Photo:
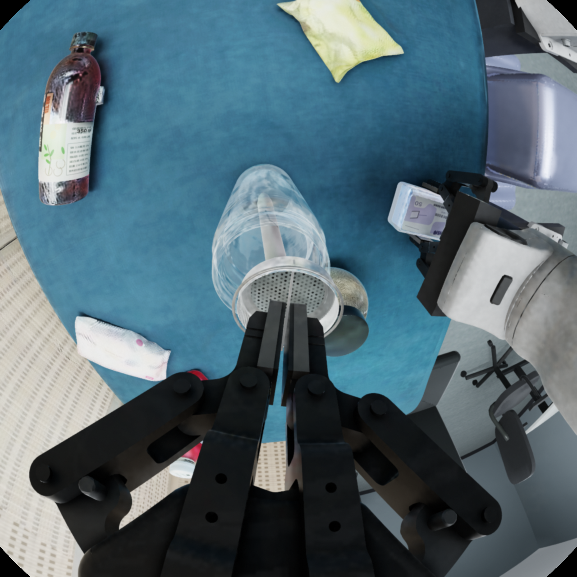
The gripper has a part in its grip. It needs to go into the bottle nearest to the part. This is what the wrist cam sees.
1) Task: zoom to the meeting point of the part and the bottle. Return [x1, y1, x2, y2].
[190, 180, 400, 390]
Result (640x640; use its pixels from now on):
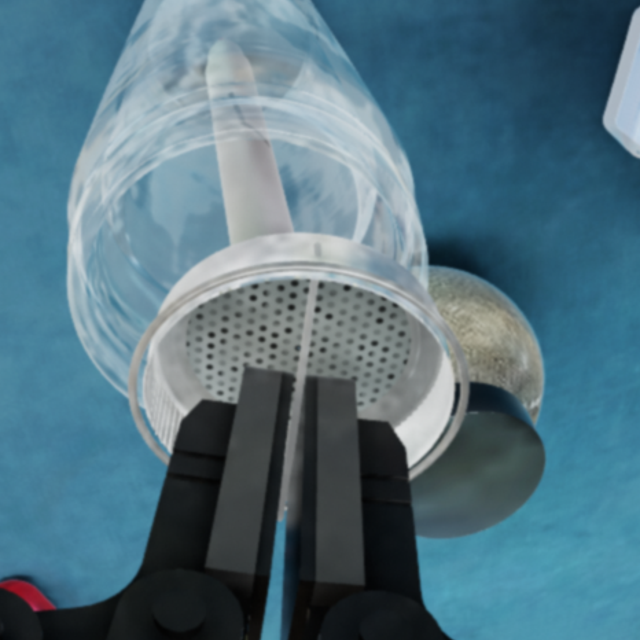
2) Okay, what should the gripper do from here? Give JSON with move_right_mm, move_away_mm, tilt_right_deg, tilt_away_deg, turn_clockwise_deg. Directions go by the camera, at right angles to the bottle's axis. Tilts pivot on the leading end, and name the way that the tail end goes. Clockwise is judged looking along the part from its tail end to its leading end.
{"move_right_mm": -6.6, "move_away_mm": -7.3, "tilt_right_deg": 6, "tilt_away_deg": -5, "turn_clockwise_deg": 0}
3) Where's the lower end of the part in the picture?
(298, 346)
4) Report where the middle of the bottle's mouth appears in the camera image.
(249, 297)
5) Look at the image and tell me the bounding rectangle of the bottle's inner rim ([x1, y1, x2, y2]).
[83, 140, 413, 424]
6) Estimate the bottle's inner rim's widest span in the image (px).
330 px
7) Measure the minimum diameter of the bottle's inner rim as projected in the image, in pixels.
281 px
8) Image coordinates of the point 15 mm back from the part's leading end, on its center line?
(298, 412)
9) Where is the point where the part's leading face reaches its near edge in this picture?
(283, 230)
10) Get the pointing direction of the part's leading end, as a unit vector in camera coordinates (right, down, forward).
[-0.01, -0.63, 0.77]
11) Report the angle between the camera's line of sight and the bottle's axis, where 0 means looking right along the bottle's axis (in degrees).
31°
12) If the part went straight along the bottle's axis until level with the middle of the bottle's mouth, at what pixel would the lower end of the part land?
(295, 328)
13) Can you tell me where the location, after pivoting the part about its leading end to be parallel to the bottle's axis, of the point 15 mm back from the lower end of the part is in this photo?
(308, 404)
